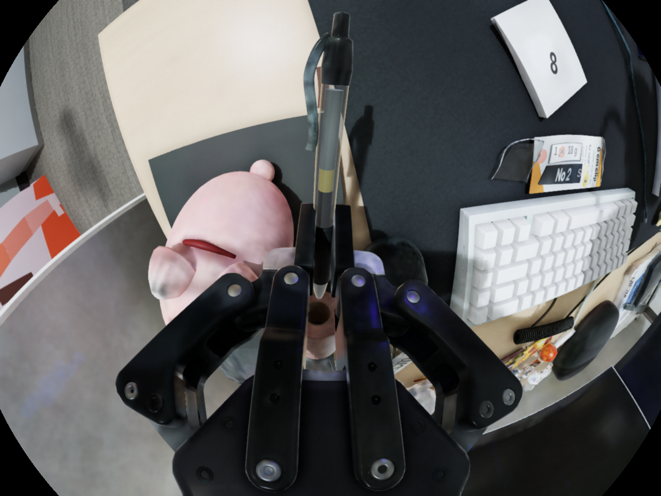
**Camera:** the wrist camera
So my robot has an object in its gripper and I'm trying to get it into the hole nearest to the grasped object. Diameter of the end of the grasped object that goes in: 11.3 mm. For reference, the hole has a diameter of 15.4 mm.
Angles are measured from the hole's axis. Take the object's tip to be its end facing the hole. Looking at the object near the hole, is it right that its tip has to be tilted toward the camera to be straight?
No

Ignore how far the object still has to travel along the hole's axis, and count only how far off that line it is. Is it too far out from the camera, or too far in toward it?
Too far out from the camera, 9.6 mm.

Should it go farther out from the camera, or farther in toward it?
Farther in toward the camera, 9.6 mm.

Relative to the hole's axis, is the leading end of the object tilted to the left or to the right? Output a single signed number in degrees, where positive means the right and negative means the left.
-1

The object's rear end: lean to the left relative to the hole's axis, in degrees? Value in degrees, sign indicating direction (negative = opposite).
-1
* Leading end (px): (319, 296)
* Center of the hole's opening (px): (317, 313)
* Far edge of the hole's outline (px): (317, 301)
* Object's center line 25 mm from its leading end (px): (321, 268)
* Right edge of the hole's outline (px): (330, 313)
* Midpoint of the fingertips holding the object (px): (324, 218)
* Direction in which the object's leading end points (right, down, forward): [-0.08, 0.75, 0.65]
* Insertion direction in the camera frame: [-0.06, 0.66, 0.75]
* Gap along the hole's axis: 3.2 mm
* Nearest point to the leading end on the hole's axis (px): (317, 310)
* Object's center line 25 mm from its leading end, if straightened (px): (320, 272)
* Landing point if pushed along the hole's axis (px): (318, 299)
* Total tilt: 7 degrees
